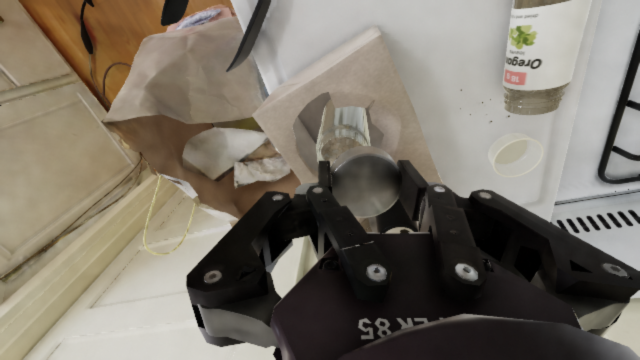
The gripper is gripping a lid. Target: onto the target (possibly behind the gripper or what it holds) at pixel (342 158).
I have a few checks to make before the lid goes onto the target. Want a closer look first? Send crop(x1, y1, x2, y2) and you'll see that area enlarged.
crop(290, 80, 440, 230)
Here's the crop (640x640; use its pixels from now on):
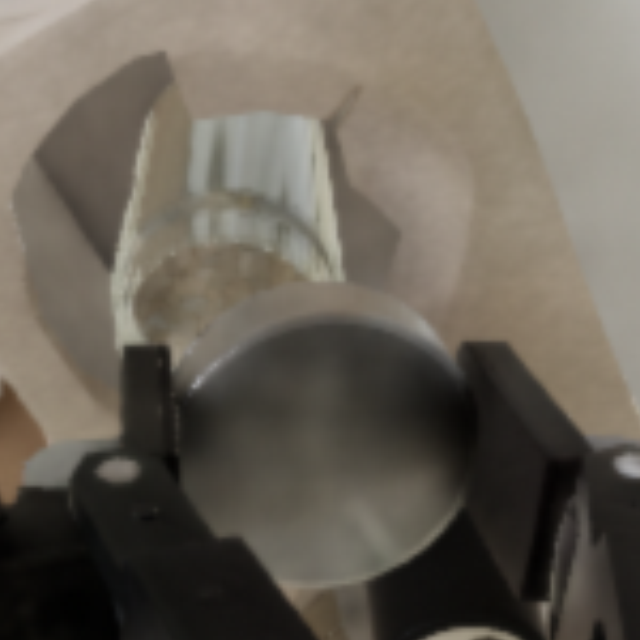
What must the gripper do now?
Tilt the lid's rear end 7 deg to the left and 8 deg away from the viewer, pivoting on its leading end. Shift the lid 13 mm to the left and 2 mm away from the viewer. Then guide it straight on.
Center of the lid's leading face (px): (310, 420)
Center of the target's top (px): (225, 334)
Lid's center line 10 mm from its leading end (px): (321, 450)
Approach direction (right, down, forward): [0.09, -0.57, 0.82]
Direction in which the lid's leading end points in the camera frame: [-0.02, -0.44, 0.90]
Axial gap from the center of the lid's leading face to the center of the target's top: 31 mm
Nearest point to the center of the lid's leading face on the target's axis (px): (221, 434)
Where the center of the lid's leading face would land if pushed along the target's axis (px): (302, 320)
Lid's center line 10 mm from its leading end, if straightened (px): (313, 459)
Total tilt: 11 deg
